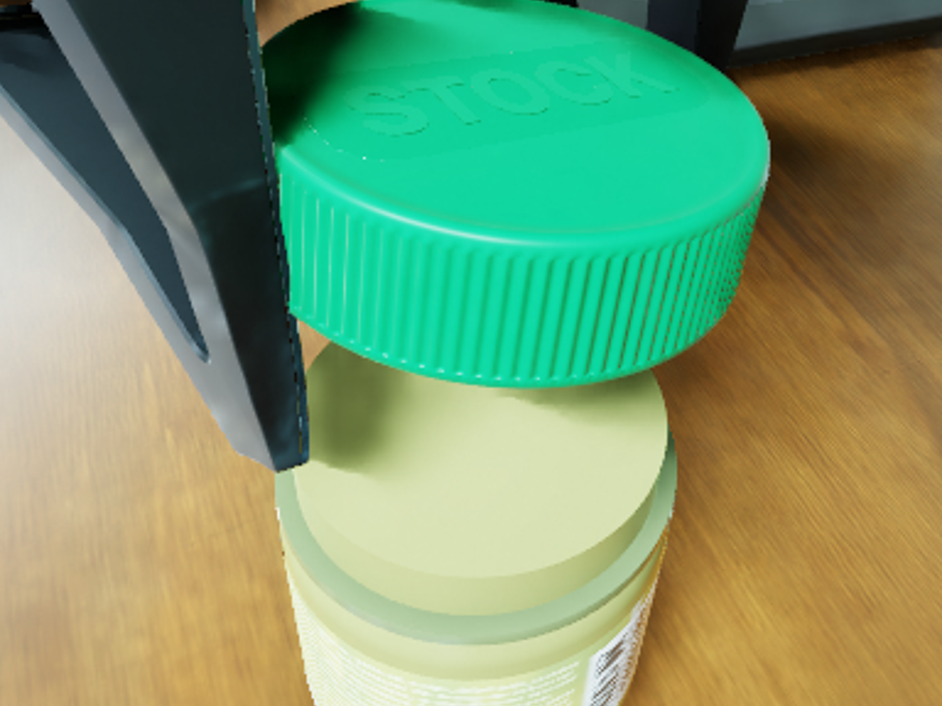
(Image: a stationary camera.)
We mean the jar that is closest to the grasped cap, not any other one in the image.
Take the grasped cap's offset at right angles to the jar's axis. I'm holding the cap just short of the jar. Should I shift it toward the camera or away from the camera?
I should shift it toward the camera.

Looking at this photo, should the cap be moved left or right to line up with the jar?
It should be moved left.

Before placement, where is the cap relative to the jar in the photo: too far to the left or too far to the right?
It's too far to the right.

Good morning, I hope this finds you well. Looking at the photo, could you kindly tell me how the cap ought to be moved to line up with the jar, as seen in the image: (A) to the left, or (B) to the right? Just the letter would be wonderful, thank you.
A

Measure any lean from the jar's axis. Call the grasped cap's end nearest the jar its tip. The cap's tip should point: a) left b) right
b

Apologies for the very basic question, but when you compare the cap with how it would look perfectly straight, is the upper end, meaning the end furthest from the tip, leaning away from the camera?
Yes

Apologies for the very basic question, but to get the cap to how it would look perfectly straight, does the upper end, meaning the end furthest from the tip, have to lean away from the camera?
No
